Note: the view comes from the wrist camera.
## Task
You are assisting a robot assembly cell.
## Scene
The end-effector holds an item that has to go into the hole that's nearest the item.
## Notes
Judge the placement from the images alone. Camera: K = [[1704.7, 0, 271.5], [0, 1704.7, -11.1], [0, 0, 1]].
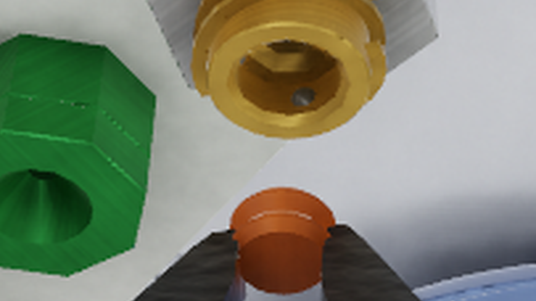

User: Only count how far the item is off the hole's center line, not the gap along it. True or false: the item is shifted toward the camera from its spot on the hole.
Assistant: False

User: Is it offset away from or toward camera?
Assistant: Away

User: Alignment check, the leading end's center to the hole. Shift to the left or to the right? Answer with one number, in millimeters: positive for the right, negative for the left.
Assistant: 0.2
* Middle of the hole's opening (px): x=288, y=83
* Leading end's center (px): x=283, y=218
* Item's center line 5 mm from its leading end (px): x=282, y=250
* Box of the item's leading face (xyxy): [230, 179, 336, 255]
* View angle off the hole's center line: 45°
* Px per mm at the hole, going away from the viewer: 5.8
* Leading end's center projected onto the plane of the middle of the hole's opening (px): x=286, y=95
